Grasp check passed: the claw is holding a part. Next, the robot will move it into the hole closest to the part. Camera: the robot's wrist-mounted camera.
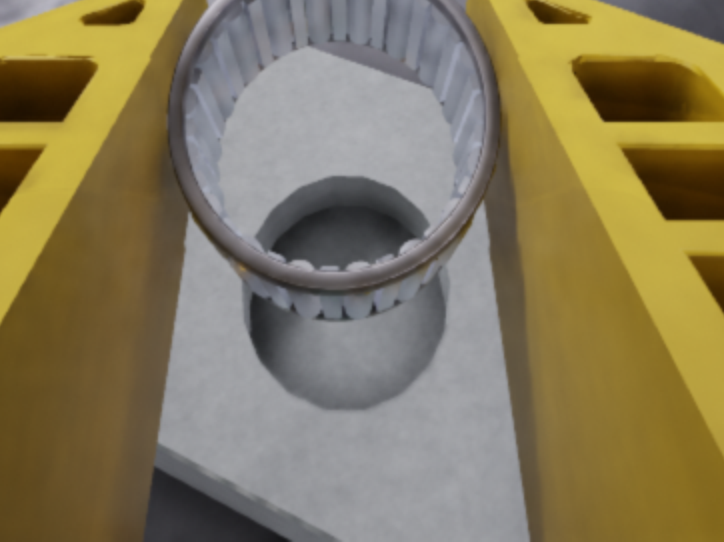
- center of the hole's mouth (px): (345, 281)
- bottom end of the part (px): (337, 160)
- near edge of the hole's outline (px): (354, 411)
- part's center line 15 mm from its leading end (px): (334, 120)
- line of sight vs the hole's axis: 18°
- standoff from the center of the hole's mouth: 63.1 mm
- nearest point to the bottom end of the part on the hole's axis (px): (332, 100)
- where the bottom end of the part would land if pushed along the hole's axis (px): (349, 331)

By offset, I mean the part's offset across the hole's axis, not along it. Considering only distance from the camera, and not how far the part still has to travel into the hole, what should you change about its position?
Move it farther from the camera

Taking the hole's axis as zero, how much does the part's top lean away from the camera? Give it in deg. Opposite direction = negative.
-10

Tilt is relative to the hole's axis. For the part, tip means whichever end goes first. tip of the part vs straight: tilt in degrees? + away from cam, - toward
+10°
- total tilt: 10°
